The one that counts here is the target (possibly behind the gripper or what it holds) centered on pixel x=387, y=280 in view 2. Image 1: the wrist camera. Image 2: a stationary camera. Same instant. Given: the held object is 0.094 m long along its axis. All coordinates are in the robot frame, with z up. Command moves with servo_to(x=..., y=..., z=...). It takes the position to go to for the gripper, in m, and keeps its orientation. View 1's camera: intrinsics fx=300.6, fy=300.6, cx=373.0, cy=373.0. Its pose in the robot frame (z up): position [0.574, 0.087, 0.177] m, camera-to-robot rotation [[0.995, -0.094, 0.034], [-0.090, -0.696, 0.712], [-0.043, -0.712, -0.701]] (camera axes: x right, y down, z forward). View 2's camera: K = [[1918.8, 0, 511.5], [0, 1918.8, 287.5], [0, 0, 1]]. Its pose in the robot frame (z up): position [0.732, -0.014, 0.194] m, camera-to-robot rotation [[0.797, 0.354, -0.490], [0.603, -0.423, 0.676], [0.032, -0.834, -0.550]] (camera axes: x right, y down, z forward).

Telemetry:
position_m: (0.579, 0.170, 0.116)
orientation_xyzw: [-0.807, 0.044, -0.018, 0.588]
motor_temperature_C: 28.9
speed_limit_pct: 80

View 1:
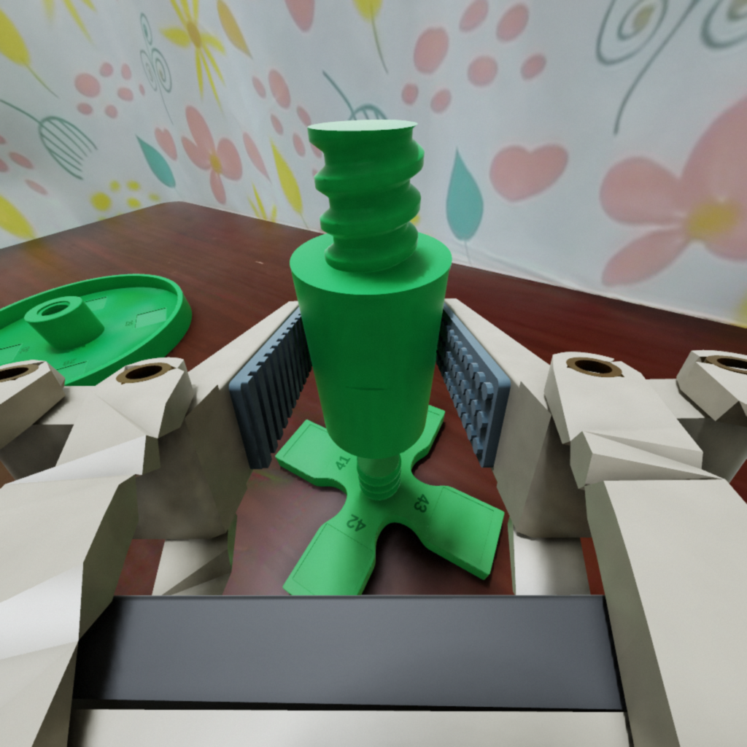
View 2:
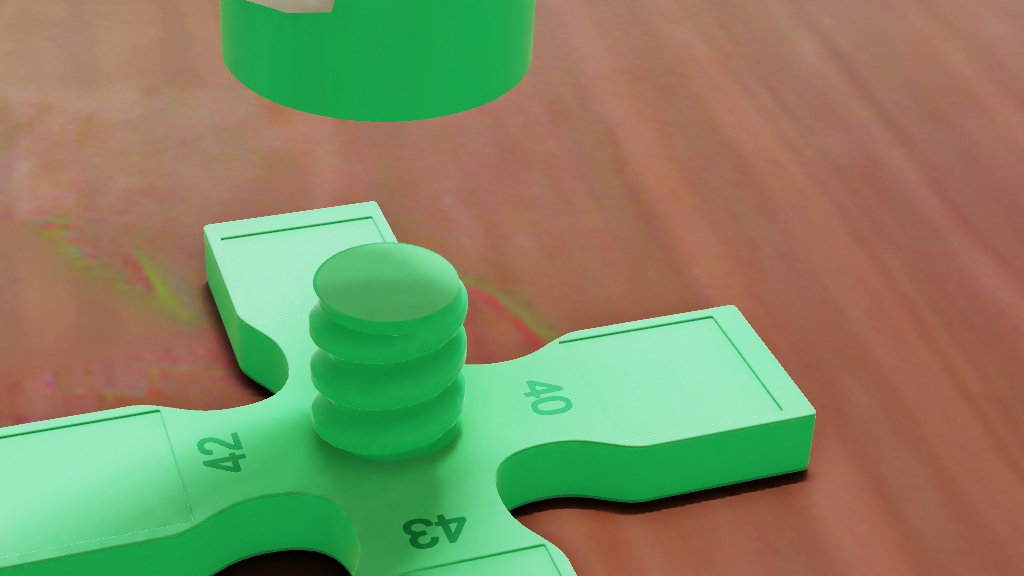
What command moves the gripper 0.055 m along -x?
servo_to(x=0.524, y=0.170, z=0.116)
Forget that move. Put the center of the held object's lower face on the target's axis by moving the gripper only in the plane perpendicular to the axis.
servo_to(x=0.579, y=0.172, z=0.116)
